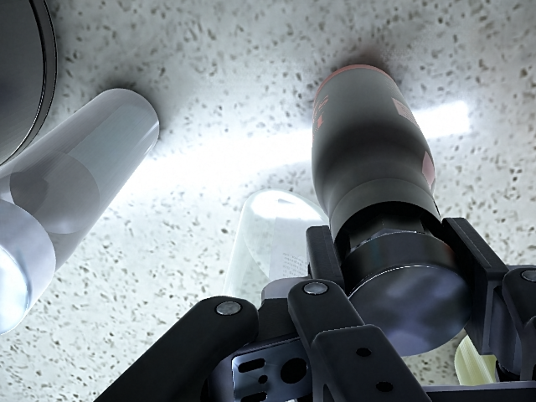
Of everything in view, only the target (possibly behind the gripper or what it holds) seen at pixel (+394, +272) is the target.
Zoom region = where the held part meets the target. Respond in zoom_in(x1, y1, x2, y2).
zoom_in(310, 170, 490, 350)
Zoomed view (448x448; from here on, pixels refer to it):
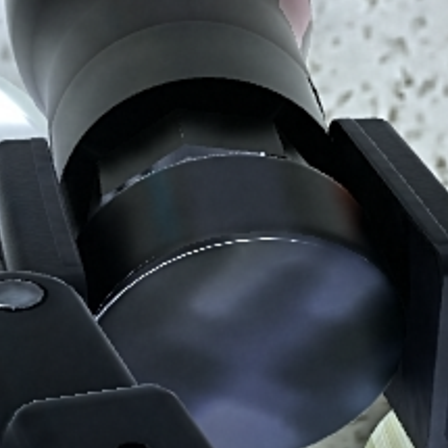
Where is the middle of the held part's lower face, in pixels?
[216, 272]
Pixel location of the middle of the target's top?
[211, 254]
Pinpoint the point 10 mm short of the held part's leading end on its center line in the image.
[237, 340]
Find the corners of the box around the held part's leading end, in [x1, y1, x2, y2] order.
[61, 149, 373, 381]
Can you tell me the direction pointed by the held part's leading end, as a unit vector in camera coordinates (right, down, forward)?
[-0.02, -0.57, 0.82]
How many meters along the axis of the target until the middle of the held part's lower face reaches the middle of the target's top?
0.0039 m
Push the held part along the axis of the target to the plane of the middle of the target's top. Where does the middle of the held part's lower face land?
[212, 252]
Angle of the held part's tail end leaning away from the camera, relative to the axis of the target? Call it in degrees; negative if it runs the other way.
11
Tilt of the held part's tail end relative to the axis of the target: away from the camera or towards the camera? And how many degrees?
11° away
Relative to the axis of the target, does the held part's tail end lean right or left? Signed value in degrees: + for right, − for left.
3
